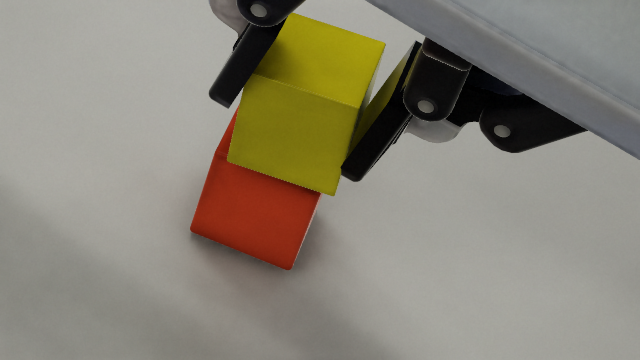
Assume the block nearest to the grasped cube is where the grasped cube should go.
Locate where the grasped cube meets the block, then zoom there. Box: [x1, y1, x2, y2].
[170, 10, 410, 250]
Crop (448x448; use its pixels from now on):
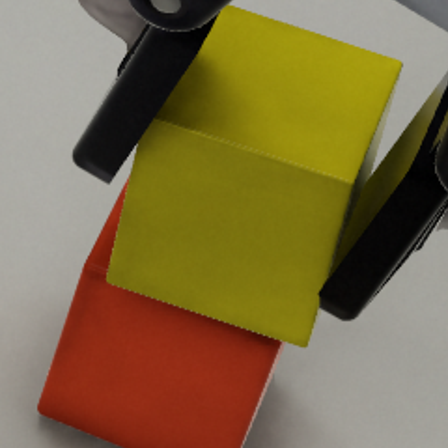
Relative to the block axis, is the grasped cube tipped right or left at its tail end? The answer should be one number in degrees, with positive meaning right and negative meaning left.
-3
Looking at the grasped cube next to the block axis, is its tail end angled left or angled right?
left
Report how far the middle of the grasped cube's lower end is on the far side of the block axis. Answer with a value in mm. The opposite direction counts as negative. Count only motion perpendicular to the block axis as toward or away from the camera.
-5.2
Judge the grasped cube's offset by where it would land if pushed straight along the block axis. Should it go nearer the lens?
No
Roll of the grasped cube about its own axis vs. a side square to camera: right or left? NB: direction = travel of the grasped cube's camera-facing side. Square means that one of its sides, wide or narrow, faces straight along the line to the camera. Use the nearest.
left
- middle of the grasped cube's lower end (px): (233, 253)
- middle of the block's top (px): (210, 241)
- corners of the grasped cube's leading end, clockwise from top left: (163, 160), (356, 224), (306, 351), (104, 283)
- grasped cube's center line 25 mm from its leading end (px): (269, 114)
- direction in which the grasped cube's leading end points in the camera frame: [-0.21, 0.74, 0.64]
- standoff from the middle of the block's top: 3.6 mm
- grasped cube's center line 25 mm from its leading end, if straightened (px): (279, 119)
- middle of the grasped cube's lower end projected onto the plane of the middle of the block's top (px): (226, 271)
